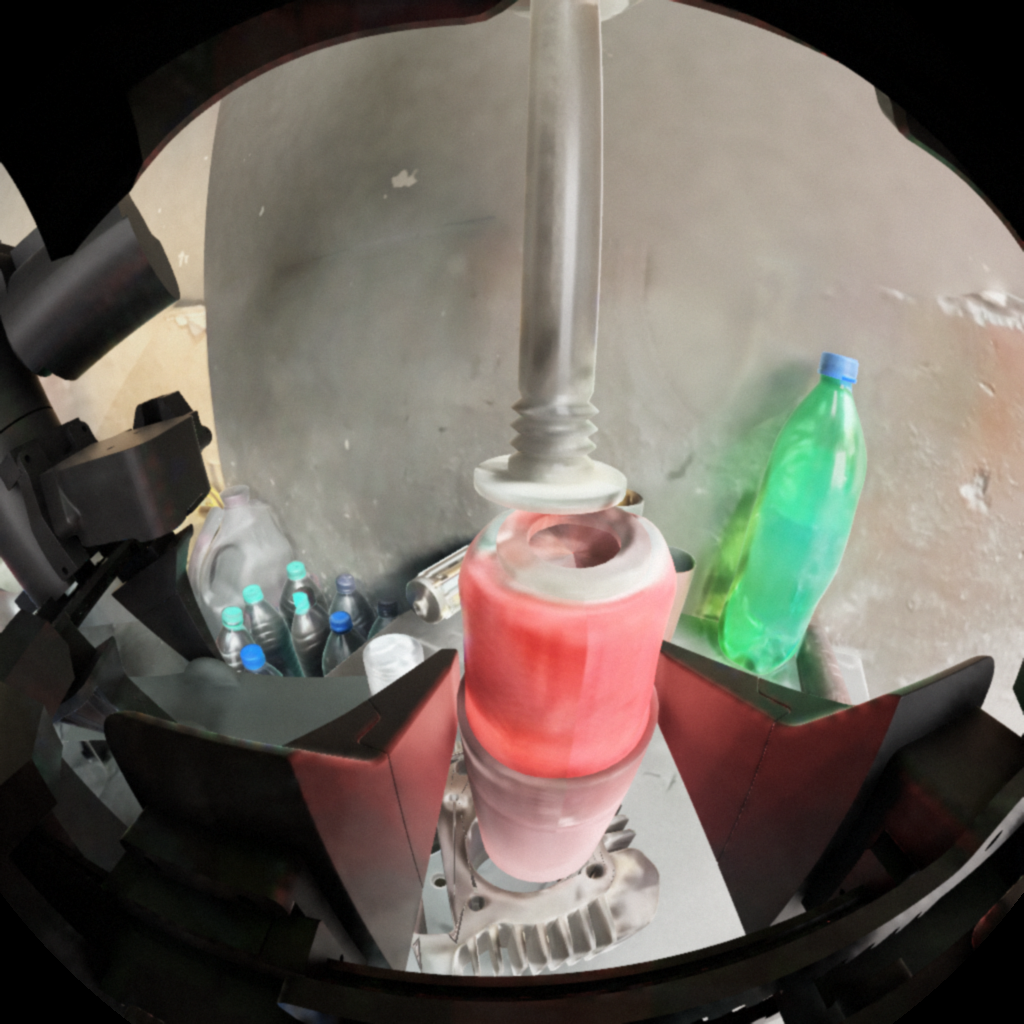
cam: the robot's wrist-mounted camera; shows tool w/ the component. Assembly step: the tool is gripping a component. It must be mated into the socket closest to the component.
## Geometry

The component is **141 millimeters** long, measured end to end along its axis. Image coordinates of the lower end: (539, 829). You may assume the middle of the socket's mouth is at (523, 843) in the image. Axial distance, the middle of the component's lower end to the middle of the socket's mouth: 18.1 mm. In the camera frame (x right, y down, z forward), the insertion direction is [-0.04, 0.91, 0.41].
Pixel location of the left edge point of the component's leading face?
(482, 820)

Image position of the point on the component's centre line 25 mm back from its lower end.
(543, 808)

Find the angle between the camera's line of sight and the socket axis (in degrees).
23

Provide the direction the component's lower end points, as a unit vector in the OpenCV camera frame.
[0.00, 0.87, 0.50]

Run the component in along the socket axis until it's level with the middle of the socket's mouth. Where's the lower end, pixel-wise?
(536, 845)

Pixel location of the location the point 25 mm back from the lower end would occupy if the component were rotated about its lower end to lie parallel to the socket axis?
(546, 802)

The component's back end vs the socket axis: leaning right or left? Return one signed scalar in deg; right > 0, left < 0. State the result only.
-1

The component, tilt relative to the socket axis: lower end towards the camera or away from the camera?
Away

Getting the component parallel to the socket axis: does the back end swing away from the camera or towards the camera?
Away
